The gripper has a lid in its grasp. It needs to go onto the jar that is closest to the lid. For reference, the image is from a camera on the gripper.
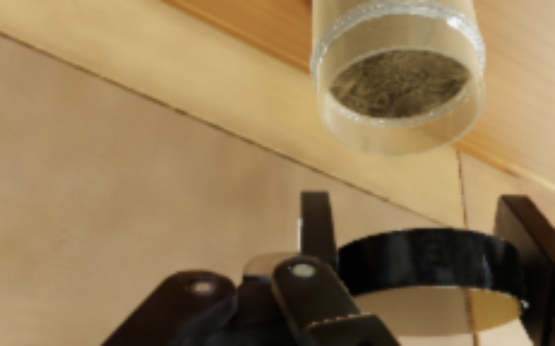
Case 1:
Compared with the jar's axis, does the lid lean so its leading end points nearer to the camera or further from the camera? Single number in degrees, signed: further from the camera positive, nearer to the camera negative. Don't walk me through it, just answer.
-10
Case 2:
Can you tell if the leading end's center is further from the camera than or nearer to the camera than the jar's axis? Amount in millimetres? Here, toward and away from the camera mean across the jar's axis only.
further, 22.6 mm
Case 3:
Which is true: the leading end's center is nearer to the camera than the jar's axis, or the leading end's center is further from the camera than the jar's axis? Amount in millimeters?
further, 22.6 mm
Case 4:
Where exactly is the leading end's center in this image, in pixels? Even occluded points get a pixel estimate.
(421, 263)
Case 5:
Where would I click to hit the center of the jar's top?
(400, 107)
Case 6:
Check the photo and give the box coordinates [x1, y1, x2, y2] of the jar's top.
[318, 45, 486, 158]
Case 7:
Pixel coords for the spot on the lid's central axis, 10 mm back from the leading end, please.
(424, 304)
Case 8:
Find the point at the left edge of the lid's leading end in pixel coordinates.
(327, 268)
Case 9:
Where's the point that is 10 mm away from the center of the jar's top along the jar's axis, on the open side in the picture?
(404, 138)
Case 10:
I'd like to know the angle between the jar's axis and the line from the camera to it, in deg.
48°
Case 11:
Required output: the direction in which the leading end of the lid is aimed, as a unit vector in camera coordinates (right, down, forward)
[0.02, -0.86, 0.50]
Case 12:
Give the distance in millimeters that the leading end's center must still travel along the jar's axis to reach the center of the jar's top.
30.2 mm
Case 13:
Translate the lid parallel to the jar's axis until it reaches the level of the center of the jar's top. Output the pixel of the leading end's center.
(409, 163)
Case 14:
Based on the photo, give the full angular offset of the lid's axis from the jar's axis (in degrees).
10°
